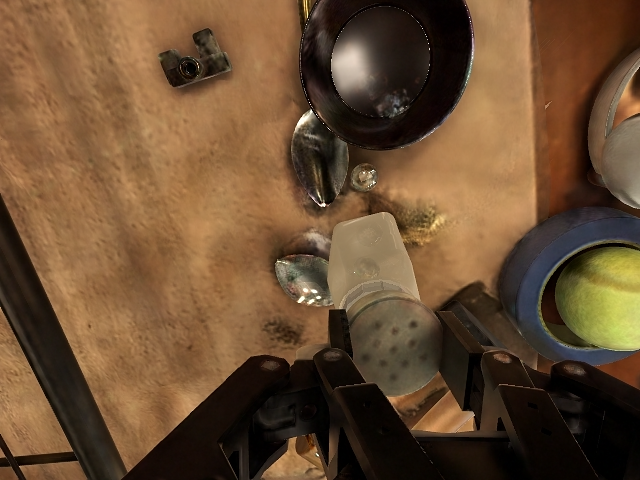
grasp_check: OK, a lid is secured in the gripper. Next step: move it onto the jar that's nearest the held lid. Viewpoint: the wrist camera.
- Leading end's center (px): (386, 335)
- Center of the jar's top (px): (379, 323)
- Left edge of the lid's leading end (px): (339, 343)
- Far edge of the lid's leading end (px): (395, 380)
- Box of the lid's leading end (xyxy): [338, 289, 434, 381]
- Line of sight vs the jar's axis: 32.7°
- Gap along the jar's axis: 13.4 mm
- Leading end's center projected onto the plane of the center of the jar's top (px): (383, 318)
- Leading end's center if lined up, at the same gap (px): (382, 340)
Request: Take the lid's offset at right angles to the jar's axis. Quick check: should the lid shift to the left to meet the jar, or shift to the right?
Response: It should shift to the left.
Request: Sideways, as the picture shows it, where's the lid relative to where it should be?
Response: Too far right
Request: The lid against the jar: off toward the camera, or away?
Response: toward the camera
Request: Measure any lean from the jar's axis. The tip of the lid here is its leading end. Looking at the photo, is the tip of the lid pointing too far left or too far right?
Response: It's pointing too far left.
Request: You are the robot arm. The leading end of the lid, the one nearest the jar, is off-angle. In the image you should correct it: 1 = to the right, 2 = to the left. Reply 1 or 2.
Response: 1
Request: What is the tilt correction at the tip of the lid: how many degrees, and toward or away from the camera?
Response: 15.2° toward the camera
